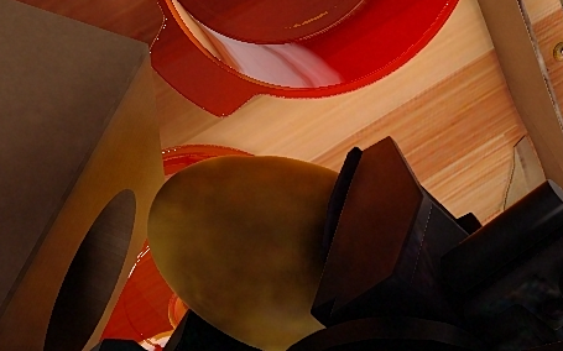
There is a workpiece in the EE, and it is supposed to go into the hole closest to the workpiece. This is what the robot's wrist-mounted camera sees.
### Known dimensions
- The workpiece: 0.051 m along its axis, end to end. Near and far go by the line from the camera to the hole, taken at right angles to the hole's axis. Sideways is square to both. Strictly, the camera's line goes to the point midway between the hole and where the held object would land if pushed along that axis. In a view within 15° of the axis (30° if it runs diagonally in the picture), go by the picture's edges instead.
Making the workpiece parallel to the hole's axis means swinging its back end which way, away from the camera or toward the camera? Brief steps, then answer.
If it were straight, the workpiece would be seen about 77° from end-on
It's seen about 75° from end-on
Its back end leans 77 - 75 = 2° toward the camera, so its leading end points away from the camera
Answer: Away
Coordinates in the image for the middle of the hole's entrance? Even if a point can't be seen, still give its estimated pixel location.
(93, 281)
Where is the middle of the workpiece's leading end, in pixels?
(153, 206)
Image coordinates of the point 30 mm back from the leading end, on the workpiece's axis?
(308, 260)
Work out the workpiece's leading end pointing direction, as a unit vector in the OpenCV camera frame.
[-0.94, -0.27, 0.22]
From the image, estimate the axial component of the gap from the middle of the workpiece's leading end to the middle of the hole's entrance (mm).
5.4 mm
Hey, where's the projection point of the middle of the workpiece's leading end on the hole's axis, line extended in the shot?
(120, 292)
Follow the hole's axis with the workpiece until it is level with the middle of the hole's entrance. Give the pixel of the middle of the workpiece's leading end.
(127, 196)
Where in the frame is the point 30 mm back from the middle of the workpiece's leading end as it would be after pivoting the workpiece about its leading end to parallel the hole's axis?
(308, 263)
